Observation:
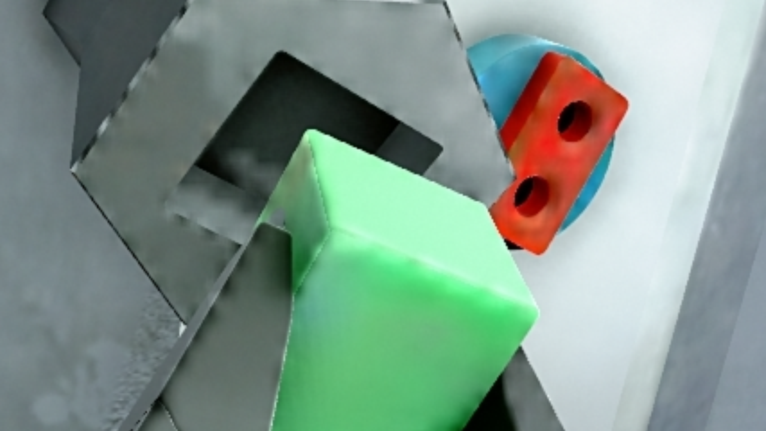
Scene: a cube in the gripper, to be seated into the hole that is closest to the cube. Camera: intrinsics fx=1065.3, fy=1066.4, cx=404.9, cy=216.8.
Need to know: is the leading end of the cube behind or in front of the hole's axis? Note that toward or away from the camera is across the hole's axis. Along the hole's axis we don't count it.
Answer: behind
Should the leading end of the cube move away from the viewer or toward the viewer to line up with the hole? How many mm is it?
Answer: toward, 2 mm
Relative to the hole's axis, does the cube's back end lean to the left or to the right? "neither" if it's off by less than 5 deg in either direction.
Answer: neither
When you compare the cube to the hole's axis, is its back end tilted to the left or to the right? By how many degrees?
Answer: 0 deg
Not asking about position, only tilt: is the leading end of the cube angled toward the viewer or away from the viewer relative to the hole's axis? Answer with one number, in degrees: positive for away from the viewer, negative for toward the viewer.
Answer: 7
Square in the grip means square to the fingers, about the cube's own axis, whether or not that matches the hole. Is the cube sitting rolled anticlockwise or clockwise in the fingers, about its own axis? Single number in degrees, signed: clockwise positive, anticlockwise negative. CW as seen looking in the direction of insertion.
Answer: -1
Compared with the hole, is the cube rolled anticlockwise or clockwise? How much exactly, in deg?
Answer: anticlockwise, 8 deg
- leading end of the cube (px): (352, 248)
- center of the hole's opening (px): (305, 176)
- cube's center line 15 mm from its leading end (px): (367, 309)
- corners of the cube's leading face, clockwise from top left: (307, 124), (487, 203), (390, 357), (216, 294)
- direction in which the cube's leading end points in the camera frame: [-0.17, -0.46, 0.87]
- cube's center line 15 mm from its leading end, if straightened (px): (371, 321)
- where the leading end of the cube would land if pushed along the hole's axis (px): (334, 181)
